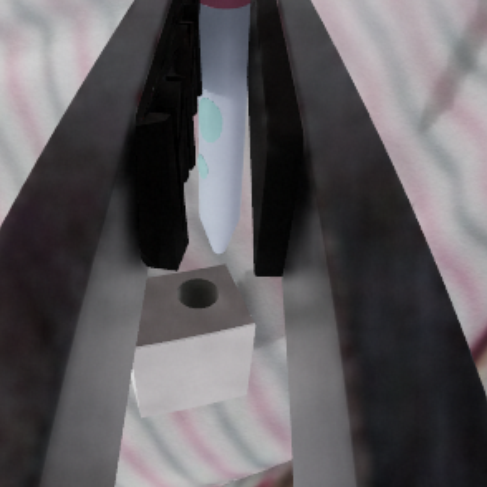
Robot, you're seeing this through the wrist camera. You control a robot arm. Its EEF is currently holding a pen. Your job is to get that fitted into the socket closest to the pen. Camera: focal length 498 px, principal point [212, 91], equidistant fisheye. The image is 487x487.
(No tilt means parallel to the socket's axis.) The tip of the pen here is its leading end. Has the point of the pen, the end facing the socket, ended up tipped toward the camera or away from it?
Away from it
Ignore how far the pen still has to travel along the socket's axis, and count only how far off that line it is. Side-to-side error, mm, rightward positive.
5.1 mm
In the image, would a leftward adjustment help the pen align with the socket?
Yes
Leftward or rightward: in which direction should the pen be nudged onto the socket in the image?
Leftward
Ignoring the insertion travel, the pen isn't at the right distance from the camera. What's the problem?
It's too close to the camera.
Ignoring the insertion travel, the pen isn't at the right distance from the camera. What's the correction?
Move it farther from the camera.
